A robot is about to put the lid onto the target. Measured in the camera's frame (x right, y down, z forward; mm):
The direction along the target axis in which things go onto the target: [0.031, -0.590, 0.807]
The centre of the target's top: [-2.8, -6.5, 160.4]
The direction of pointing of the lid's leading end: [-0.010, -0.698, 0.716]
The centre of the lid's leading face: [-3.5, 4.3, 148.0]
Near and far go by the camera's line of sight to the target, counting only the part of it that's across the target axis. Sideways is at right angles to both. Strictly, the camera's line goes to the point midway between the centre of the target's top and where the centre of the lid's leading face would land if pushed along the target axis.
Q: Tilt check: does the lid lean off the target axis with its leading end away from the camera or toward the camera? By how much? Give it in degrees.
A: 8° toward
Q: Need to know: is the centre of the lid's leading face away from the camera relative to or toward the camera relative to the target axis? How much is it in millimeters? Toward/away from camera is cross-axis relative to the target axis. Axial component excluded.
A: 1.4 mm away
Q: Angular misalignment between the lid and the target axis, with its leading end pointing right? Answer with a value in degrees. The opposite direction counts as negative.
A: -3
